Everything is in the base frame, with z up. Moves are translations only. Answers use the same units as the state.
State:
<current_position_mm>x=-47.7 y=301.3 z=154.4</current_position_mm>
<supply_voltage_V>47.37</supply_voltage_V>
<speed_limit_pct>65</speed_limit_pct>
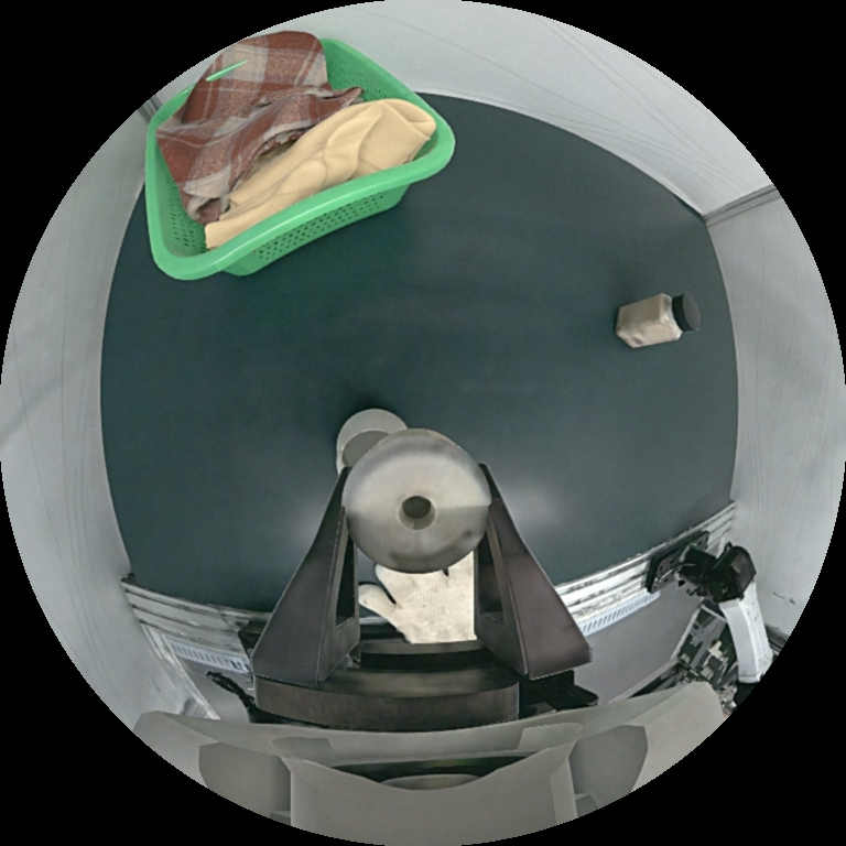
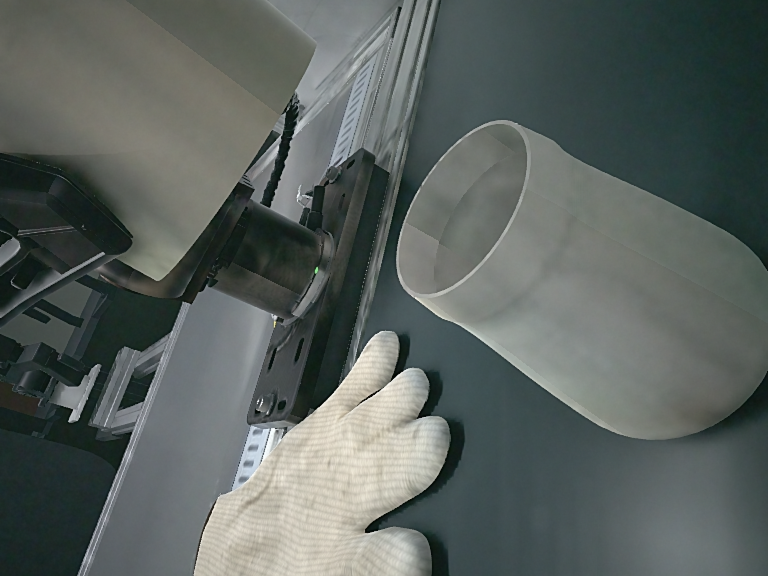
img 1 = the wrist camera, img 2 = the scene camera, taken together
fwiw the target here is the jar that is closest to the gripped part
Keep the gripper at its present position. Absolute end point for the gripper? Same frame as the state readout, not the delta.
x=-47.7 y=301.3 z=154.4
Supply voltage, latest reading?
47.37 V
